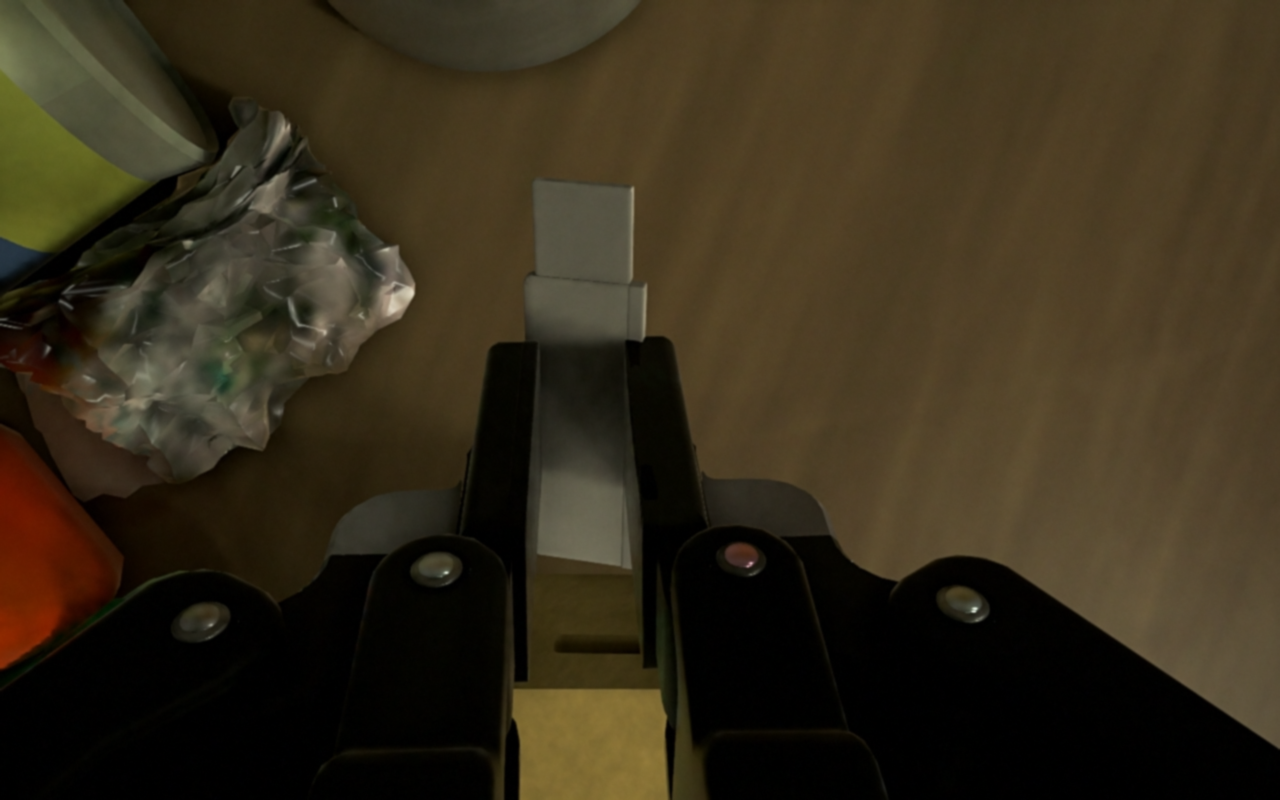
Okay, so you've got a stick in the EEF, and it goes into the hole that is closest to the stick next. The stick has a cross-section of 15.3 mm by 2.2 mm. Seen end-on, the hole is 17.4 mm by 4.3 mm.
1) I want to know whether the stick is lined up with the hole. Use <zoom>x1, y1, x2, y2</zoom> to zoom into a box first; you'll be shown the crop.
<zoom>270, 190, 780, 700</zoom>
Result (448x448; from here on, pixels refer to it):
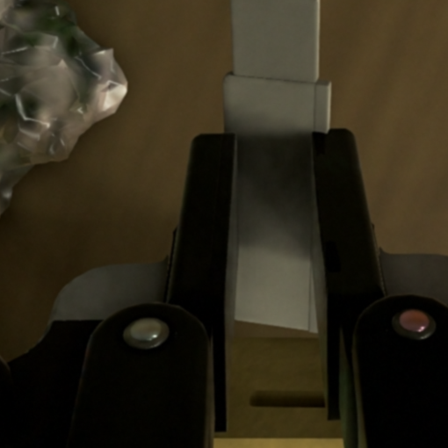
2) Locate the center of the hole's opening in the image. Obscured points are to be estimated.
(299, 399)
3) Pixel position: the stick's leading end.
(276, 323)
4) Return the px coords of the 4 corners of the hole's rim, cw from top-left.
(249, 390), (347, 390), (349, 407), (248, 407)
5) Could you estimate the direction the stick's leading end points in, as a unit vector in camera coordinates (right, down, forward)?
[-0.03, 0.86, 0.51]
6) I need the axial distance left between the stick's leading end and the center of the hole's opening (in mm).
17.1 mm
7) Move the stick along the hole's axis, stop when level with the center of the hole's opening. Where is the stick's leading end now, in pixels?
(274, 400)
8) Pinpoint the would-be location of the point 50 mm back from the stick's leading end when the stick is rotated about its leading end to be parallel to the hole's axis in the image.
(282, 33)
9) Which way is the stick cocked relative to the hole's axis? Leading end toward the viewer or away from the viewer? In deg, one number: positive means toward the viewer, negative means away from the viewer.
-1
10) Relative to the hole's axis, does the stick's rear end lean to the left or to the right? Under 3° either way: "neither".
neither
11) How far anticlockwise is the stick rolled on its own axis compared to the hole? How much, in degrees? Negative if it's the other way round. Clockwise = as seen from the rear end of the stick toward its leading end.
-13
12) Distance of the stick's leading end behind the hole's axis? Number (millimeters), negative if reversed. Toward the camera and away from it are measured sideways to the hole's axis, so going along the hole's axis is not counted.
-0.5
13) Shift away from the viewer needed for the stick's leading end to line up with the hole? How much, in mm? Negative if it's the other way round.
0.5
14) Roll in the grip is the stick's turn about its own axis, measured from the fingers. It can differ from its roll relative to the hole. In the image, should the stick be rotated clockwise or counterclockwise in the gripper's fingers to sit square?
counterclockwise
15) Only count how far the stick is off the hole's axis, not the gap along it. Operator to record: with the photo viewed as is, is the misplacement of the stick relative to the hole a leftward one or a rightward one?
Leftward
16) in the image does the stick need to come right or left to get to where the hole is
right
